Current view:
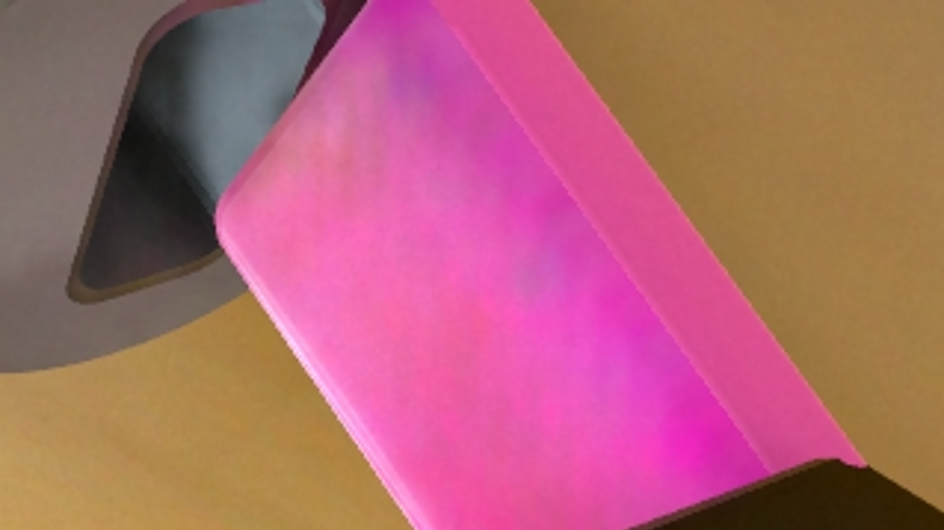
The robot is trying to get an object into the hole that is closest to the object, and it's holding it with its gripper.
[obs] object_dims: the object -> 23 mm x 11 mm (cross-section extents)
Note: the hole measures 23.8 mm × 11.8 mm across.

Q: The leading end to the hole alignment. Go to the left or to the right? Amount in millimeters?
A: Left, 9.2 mm

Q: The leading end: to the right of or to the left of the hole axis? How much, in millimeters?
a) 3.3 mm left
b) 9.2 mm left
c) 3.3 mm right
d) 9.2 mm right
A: d

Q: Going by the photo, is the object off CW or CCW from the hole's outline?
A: It's off 15° CW.

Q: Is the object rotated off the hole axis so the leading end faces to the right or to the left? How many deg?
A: Right, 1°

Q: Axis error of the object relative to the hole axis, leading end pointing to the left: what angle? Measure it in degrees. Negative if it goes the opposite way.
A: -1

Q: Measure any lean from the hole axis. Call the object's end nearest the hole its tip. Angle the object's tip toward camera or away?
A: away

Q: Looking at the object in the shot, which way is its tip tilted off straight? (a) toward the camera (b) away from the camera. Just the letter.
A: a

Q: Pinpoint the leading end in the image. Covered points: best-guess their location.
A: (341, 86)

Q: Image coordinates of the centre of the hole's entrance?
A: (197, 153)

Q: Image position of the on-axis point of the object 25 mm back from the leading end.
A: (582, 429)

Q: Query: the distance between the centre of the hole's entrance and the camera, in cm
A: 9.3 cm

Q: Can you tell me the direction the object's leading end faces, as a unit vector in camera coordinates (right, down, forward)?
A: [-0.57, -0.81, 0.11]

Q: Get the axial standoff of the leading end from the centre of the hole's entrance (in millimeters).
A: 1.9 mm

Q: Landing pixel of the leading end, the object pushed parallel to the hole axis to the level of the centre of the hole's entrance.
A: (323, 62)
